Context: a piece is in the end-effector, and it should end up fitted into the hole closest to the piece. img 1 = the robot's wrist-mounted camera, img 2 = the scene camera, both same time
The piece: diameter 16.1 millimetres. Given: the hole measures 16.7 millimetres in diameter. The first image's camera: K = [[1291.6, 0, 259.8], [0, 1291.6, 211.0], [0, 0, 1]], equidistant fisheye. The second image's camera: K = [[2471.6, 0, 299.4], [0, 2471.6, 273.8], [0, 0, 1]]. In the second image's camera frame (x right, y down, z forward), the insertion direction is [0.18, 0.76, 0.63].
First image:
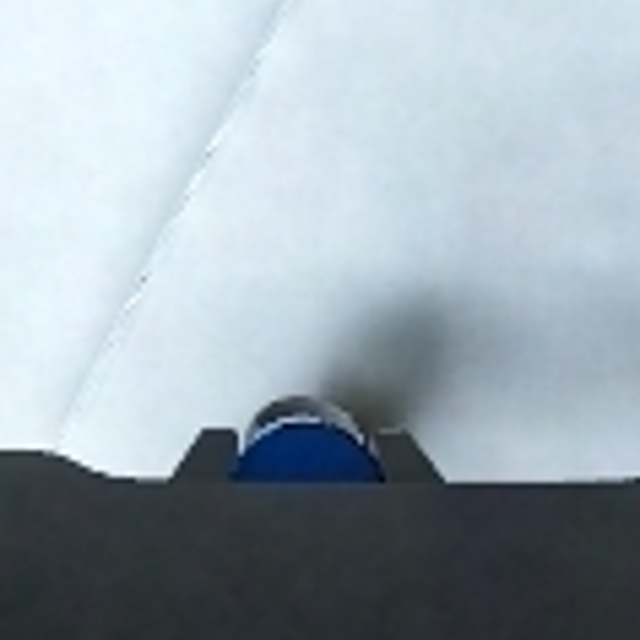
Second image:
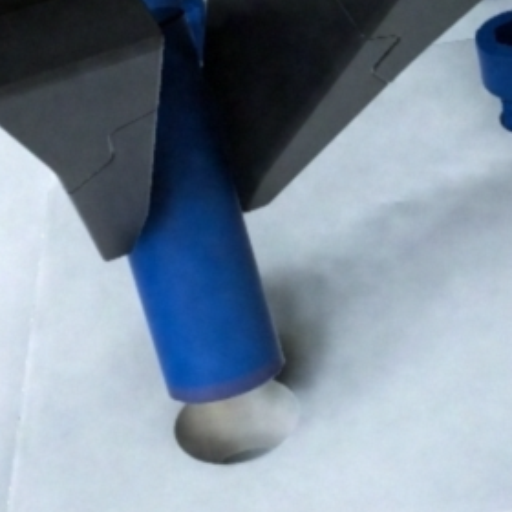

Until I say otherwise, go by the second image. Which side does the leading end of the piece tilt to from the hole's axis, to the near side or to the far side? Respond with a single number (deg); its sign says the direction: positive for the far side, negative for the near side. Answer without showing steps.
-23

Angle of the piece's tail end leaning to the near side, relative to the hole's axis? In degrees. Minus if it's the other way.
-23

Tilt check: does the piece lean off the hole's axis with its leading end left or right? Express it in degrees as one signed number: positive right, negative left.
1
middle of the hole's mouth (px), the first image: (302, 452)
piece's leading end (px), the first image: (299, 475)
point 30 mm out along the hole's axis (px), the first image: (281, 554)
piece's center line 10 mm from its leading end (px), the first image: (300, 479)
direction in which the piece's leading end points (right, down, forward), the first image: [0.02, 0.15, 0.99]
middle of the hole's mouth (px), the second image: (236, 418)
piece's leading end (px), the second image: (227, 380)
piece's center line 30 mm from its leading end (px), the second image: (164, 168)
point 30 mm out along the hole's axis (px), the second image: (189, 248)
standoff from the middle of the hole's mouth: 7.2 mm
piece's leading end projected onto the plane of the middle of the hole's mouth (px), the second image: (238, 419)
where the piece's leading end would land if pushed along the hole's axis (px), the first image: (304, 453)
